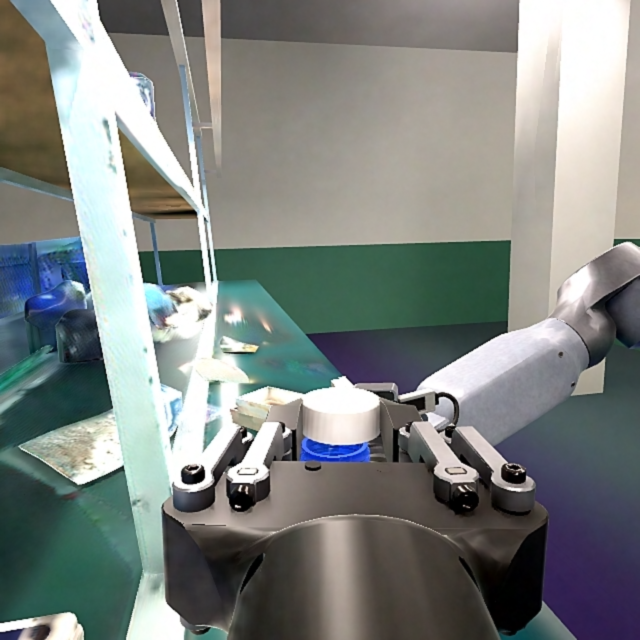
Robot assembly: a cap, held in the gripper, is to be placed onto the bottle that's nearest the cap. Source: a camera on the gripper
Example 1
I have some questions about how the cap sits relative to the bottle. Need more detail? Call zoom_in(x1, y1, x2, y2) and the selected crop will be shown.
zoom_in(260, 360, 410, 510)
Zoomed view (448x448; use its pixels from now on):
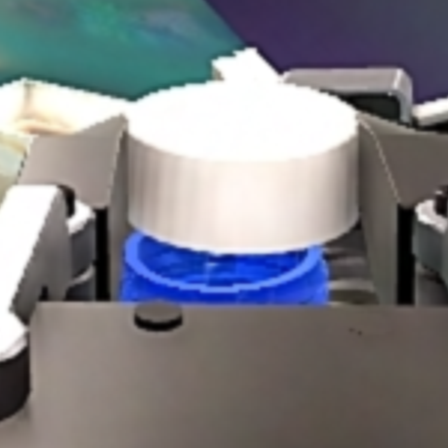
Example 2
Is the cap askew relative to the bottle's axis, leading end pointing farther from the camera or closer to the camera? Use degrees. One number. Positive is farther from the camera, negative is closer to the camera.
-1
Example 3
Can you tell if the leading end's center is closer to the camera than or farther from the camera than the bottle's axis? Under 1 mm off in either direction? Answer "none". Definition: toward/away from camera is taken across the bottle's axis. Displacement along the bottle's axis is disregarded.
Farther
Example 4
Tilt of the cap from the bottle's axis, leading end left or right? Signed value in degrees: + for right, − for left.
-1
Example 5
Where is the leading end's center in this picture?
[241, 207]
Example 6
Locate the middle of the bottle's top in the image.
[222, 247]
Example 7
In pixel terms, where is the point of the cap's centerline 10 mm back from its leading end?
[241, 145]
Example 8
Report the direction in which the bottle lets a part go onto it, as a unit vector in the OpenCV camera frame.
[0.03, 0.99, 0.16]
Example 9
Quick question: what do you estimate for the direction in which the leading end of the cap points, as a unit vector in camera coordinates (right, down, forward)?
[0.00, 0.99, 0.15]
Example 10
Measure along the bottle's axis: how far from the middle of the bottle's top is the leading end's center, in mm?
4 mm
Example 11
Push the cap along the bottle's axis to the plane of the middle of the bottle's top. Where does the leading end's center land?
[241, 230]
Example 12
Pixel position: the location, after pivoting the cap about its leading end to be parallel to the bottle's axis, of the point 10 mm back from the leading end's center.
[239, 146]
